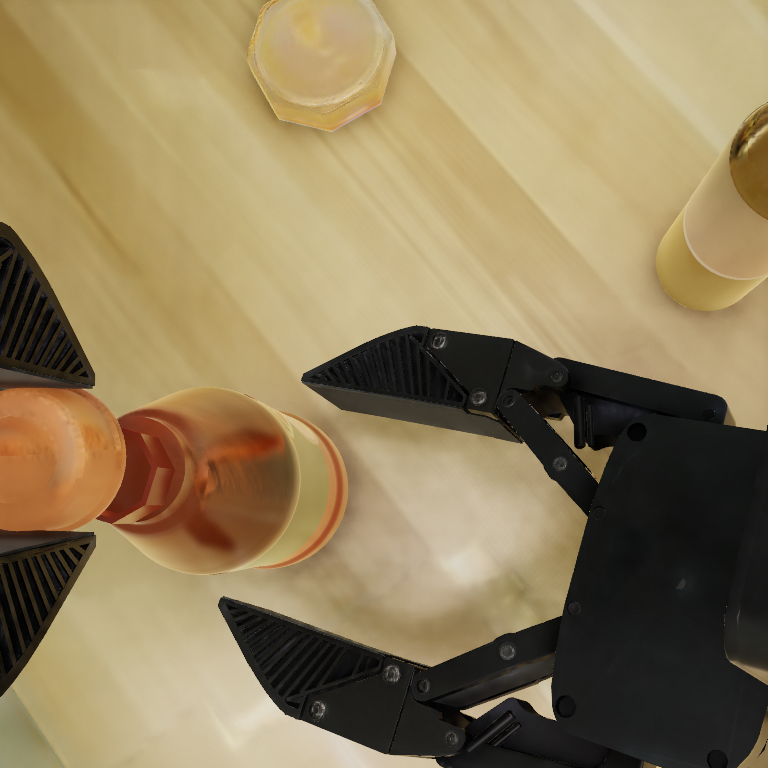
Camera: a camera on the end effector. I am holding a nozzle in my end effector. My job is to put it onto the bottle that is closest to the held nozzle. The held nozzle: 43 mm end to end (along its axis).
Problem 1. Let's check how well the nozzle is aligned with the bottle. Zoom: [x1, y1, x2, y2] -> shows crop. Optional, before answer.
[0, 310, 280, 590]
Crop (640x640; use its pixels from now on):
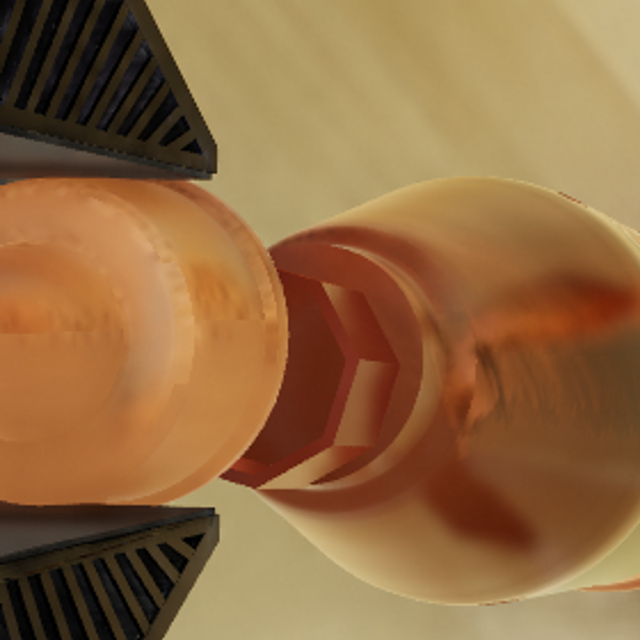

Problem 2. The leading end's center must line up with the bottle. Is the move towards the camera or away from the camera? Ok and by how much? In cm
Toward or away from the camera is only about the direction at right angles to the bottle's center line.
0.04 cm towards

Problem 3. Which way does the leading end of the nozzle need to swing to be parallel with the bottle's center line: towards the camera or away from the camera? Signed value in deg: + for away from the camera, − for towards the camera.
+1

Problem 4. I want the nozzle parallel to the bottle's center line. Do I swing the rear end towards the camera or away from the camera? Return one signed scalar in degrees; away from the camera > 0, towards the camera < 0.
-1

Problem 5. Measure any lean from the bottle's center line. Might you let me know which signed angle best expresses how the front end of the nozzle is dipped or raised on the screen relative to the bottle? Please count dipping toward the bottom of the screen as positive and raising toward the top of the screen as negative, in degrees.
-4°

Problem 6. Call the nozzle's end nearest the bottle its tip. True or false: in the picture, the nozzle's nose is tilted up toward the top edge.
True

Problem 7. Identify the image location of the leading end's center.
x=128, y=338

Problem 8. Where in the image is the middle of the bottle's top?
x=247, y=372

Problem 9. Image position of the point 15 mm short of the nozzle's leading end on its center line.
x=48, y=339

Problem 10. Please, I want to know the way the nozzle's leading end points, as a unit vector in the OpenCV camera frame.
[0.12, 0.07, 0.99]

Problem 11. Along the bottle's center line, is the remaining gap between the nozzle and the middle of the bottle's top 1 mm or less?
no

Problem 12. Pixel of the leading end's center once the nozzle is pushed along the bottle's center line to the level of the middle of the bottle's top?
x=246, y=355
